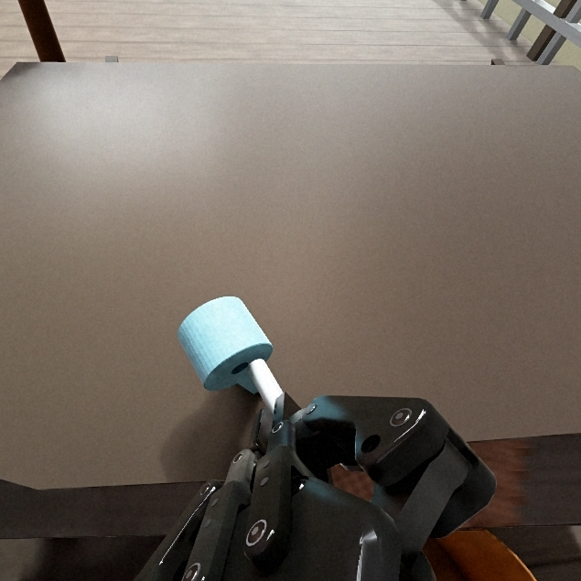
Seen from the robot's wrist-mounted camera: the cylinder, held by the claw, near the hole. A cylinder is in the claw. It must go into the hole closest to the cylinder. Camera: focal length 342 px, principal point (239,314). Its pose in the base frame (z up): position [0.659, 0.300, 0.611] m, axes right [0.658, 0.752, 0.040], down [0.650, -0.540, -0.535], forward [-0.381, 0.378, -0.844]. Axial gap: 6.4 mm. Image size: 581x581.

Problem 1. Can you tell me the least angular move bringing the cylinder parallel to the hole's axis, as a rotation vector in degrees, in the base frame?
[2, 10, 6]

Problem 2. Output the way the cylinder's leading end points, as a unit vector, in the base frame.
[-0.94, 0.29, -0.18]

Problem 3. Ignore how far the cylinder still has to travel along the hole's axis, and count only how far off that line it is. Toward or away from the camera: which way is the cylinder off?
Toward the camera

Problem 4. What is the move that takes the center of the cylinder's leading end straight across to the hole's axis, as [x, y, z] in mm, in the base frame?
[-1.4, -6.9, -10.1]

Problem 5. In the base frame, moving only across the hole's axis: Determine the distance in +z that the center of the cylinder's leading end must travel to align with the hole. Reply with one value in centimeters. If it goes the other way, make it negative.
-1.01

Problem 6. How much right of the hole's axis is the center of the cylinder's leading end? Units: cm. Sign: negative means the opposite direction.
+0.95

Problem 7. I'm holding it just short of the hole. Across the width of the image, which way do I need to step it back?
To the left.

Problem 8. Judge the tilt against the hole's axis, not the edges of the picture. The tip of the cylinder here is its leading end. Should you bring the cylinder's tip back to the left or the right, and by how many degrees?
The left, 3°

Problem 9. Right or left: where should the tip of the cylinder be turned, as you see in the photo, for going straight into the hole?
left
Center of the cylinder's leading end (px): (255,365)
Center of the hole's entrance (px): (239,368)
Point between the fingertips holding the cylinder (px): (282,416)
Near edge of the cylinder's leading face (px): (253,360)
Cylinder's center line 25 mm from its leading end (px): (274,398)
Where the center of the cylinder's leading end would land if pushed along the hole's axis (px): (250,356)
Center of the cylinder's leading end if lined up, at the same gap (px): (244,376)
